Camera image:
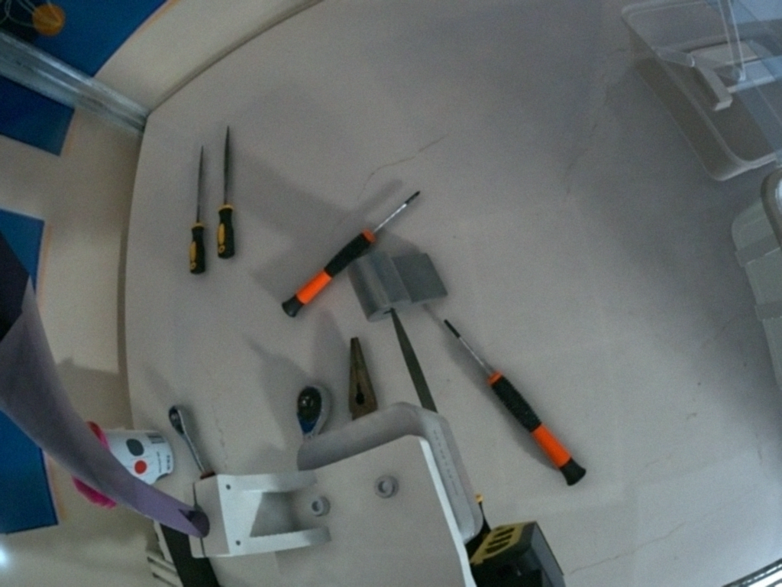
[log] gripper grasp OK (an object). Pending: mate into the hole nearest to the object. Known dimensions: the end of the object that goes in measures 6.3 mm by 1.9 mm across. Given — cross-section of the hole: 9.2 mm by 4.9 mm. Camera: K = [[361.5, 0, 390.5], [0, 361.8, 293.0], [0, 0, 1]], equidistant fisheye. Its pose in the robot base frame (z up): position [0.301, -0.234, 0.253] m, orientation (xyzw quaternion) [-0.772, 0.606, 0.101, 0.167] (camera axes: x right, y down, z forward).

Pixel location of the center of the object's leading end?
(391, 307)
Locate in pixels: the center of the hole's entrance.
(389, 311)
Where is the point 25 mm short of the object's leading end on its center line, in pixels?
(405, 346)
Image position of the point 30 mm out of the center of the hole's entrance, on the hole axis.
(409, 354)
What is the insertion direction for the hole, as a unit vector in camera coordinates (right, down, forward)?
[-0.41, -0.87, 0.28]
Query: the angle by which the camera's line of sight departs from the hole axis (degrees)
76
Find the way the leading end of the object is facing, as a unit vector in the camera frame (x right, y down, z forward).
[-0.32, -0.84, 0.43]
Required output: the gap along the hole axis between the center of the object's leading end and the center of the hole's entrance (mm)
2.3
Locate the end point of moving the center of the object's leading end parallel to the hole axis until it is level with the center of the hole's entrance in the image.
(389, 304)
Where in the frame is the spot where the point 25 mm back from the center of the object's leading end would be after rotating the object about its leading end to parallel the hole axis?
(409, 346)
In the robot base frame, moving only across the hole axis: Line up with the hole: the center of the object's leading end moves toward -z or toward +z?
-z
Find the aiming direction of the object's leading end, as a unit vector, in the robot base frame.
[0.76, 0.63, -0.17]
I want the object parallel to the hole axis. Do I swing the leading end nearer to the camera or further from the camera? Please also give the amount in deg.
9° nearer
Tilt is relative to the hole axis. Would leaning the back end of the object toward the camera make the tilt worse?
Yes
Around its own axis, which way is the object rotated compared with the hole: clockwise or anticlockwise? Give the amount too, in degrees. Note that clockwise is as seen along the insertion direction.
Can't tell exactly from this view: probably between 15° clockwise and 29° anticlockwise. I'd look again from closer, or from another side.
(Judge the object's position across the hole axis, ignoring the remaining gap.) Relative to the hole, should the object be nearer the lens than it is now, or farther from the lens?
Farther
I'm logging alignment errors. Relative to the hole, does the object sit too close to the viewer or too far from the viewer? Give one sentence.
It sits too close to the viewer.
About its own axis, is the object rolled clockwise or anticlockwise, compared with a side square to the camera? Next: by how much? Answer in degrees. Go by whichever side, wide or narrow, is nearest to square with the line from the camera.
Can't tell exactly from this view: probably between 69° clockwise and 26° clockwise. A closer look or another angle would help.
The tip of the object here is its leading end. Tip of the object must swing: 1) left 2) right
1
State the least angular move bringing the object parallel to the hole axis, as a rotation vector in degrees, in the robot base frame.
[7, -8, 1]
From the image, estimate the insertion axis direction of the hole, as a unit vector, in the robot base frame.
[0.75, 0.66, 0.00]
